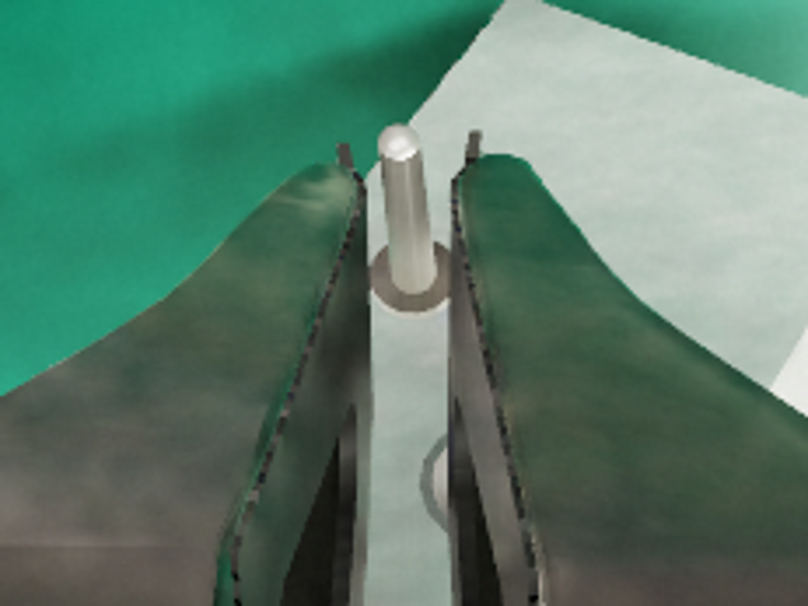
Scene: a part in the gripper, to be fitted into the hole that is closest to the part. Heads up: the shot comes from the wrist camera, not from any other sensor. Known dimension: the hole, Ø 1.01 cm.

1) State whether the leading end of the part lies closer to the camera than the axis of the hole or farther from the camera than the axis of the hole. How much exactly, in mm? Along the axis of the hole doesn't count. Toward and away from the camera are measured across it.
0 mm

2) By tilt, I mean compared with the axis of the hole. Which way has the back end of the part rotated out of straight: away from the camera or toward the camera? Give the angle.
Toward the camera, 10.3°

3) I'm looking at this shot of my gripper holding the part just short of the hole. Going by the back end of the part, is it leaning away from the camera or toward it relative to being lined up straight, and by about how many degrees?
Toward the camera, 10.3°

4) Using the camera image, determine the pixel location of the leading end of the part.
[415, 290]

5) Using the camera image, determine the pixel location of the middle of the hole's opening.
[501, 480]

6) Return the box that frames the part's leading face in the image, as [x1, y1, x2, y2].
[371, 252, 459, 329]

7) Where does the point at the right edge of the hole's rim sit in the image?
[571, 474]

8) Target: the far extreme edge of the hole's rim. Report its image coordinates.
[496, 423]

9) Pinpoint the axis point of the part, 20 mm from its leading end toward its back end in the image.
[398, 131]

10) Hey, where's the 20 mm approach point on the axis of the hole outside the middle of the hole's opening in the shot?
[489, 307]

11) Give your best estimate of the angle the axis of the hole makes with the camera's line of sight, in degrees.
35.5°

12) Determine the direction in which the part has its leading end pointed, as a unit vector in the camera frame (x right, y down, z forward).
[0.07, 0.59, 0.81]

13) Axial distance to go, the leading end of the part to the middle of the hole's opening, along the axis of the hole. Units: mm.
22 mm

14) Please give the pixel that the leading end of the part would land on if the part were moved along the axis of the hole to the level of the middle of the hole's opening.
[434, 486]
